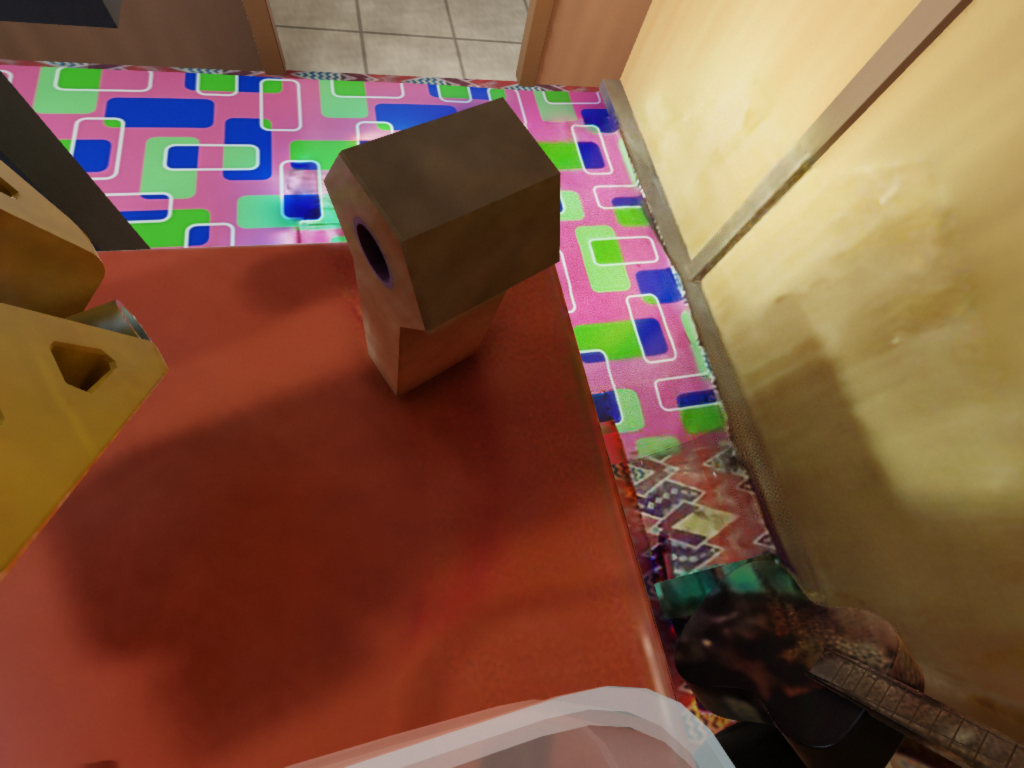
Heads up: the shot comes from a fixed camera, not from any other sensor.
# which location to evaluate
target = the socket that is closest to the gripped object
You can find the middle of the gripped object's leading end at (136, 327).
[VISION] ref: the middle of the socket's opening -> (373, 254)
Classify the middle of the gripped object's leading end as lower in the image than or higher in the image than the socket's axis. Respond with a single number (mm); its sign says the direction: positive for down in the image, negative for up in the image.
-3.3
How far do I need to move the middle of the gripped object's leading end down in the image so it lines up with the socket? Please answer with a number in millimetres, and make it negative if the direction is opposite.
+3.3
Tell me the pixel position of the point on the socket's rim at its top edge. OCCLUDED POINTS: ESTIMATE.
(357, 223)
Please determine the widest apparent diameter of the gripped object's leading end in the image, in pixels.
67 px
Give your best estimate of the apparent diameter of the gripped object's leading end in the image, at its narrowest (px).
9 px
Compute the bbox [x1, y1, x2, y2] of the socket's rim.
[356, 223, 389, 283]
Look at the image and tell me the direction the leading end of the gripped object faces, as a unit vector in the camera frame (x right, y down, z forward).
[0.77, -0.49, 0.40]
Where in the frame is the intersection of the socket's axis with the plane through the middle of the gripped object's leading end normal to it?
(153, 349)
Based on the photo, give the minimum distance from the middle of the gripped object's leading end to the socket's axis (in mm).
3.3 mm
